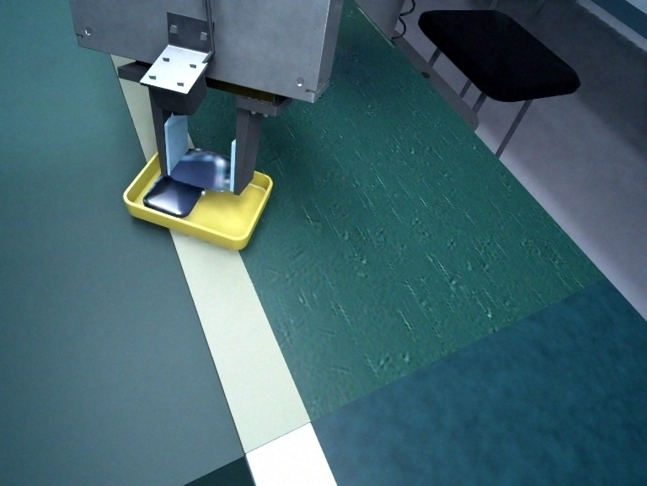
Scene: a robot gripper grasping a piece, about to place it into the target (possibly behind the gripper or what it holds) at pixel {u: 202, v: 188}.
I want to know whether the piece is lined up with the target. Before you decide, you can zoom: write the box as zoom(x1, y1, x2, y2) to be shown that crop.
zoom(30, 0, 320, 290)
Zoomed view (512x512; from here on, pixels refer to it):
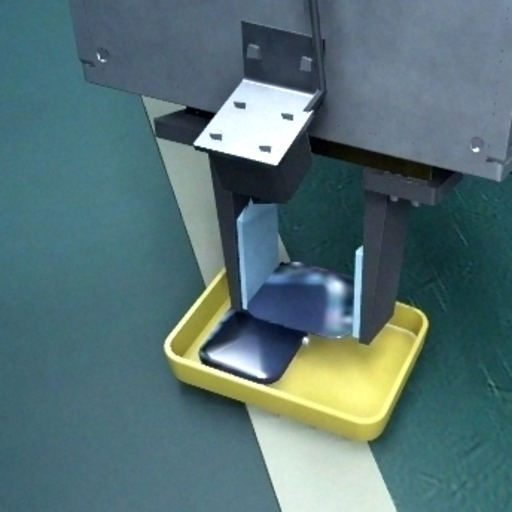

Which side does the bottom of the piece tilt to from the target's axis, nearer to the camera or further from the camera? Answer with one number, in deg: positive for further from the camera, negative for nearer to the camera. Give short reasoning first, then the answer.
If it were straight, the piece would be seen about 45° from end-on
It's seen about 49° from end-on
Its tail end leans 49 - 45 = 4° further from the camera, so its bottom points nearer to the camera
Final answer: -4

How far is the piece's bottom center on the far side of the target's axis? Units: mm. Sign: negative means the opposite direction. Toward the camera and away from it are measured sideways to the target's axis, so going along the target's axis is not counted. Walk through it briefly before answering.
Bottom at [313, 301], target at [304, 332]
Gap along the axis ≈ 10.5 mm
Pushed straight in, it lands at [314, 318]
Its miss has a component of 13.8 px further from the camera
Scale that way ≈ 1.71 px/mm
Offset = 13.8 / 1.71 = 8.1 mm
Final answer: +8.1

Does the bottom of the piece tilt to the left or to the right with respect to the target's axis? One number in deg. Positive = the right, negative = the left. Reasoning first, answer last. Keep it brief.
Bottom at [313, 301]
10 mm back along its center line: [310, 283]
If it were straight, that would be at [313, 284]
The difference has a component of 3.0 px to the left
At about 2.52 px/mm, that's 3.0 / 2.52 = 1.2 mm
Its tail end leans asin(1.2 / 10) = 7° that way, so its bottom points to the right
Final answer: +7

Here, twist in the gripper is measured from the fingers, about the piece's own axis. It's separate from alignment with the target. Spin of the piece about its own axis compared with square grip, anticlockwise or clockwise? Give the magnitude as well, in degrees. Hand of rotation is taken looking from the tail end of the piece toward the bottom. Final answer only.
Clockwise, 2 deg

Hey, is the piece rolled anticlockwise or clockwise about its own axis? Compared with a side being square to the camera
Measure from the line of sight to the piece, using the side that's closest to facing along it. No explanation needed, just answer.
Clockwise
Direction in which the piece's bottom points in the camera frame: [-0.09, 0.62, 0.78]
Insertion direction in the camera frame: [-0.22, 0.57, 0.79]
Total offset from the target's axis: 9.1 mm
